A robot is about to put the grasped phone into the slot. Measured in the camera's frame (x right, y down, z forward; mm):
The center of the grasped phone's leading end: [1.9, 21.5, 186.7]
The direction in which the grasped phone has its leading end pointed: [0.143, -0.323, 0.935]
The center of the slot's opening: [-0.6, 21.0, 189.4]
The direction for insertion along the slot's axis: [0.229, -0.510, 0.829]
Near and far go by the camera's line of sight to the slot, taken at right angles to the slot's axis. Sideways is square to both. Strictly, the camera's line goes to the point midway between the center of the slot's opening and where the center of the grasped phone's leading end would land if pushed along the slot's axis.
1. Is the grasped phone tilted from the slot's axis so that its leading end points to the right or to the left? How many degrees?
Left, 1°
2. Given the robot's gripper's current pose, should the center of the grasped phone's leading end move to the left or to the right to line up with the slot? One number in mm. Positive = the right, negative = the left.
-2.6
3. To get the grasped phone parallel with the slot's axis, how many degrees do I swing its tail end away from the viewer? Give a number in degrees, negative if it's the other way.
13
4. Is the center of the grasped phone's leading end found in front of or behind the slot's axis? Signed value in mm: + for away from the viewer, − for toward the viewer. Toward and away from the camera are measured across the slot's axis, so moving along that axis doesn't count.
-1.8
